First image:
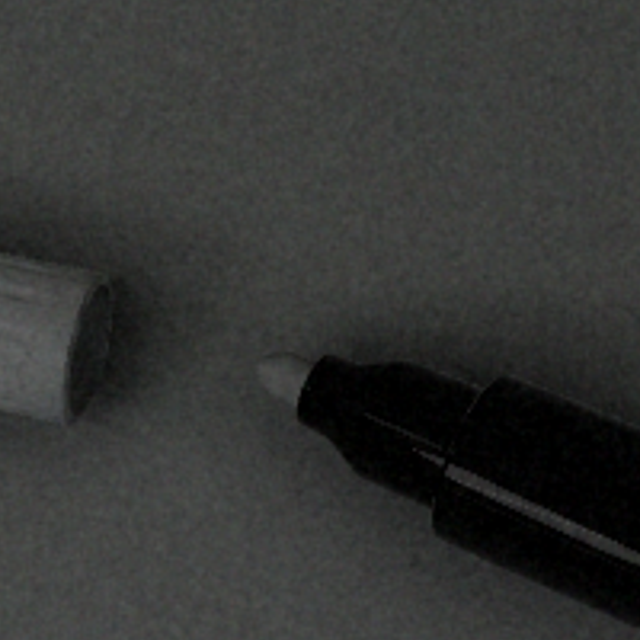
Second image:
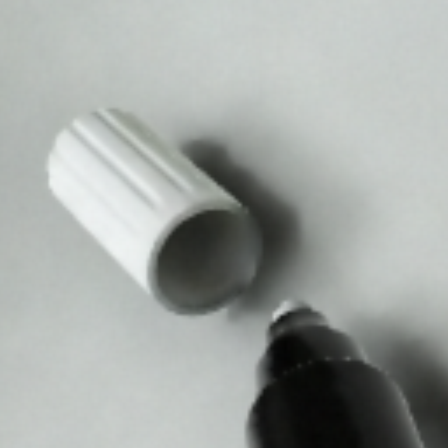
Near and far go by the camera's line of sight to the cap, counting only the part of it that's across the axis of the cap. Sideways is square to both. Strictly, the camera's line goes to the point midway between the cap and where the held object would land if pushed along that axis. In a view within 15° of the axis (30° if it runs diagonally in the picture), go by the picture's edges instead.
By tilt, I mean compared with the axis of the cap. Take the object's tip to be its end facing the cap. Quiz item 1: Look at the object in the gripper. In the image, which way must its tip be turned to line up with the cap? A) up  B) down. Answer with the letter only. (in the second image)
B
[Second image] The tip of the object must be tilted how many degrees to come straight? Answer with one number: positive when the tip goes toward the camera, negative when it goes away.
+10°
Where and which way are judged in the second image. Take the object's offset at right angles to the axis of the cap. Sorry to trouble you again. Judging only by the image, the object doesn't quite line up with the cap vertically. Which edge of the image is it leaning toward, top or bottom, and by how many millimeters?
Top, 2 mm
